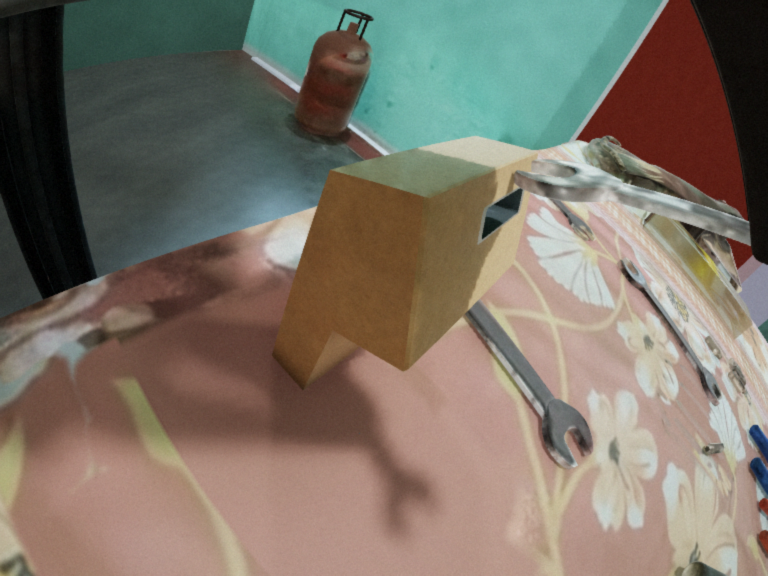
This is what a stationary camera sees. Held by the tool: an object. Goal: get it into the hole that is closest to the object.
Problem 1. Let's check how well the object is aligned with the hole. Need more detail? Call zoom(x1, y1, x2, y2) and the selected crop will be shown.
zoom(358, 0, 768, 410)
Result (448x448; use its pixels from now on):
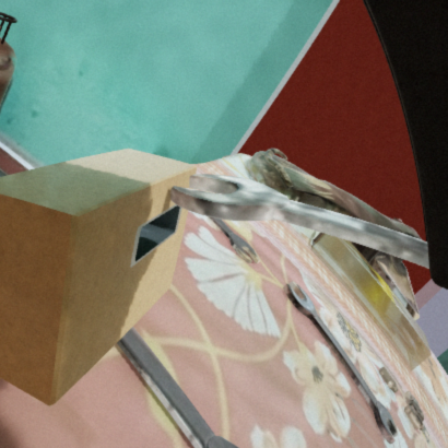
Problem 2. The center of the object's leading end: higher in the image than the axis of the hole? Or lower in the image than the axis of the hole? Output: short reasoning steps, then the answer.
Leading end at (181, 186), hole at (160, 229)
Gap along the axis ≈ 3.5 mm
Pushed straight in, it lands at (164, 181)
Its miss has a component of 47.7 px toward the top of the picture
Scale that way ≈ 4.81 px/mm
Offset = 47.7 / 4.81 = 9.9 mm
=> Higher
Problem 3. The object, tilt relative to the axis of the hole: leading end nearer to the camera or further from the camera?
Further
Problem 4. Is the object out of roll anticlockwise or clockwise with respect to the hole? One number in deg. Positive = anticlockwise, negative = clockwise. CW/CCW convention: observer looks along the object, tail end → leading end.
7
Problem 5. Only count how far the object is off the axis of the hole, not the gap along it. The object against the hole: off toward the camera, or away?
toward the camera
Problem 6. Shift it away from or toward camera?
Away
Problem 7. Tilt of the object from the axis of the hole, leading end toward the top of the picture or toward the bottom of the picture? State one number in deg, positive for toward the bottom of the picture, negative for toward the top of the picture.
5
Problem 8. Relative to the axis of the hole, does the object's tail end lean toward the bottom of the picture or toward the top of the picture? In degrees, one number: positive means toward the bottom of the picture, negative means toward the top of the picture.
-5
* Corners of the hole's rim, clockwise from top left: (141, 227), (180, 203), (174, 231), (134, 262)
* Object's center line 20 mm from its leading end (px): (280, 208)
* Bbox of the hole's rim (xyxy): [134, 203, 180, 262]
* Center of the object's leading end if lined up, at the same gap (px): (175, 235)
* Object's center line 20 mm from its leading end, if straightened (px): (279, 218)
